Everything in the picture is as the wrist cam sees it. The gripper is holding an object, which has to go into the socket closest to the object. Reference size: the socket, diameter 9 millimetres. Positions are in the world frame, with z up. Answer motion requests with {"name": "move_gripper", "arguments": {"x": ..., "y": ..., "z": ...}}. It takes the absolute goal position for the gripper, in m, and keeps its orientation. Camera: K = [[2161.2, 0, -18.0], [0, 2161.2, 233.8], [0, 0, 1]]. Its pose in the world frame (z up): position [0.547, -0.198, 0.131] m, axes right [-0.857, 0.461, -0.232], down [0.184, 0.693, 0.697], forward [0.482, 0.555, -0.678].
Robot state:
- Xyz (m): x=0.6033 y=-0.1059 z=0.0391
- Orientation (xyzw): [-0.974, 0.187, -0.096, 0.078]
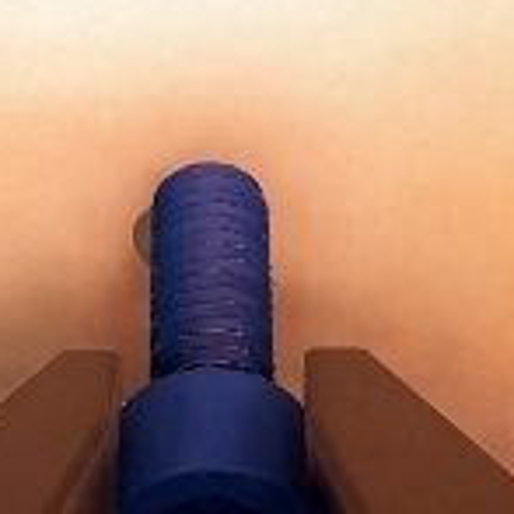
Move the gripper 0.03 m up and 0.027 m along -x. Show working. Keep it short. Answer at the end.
Now at x=0.6033 y=-0.1059 z=0.0391
Move by x=-0.0270 y=0.0000 z=0.0300
x: 0.6033 - 0.0270 = 0.5763
y: -0.1059 + 0.0000 = -0.1059
z: 0.0391 + 0.0300 = 0.0691
So: {"name": "move_gripper", "arguments": {"x": 0.5763, "y": -0.1059, "z": 0.0691}}
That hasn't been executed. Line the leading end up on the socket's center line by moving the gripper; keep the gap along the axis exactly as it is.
{"name": "move_gripper", "arguments": {"x": 0.6076, "y": -0.1001, "z": 0.0391}}
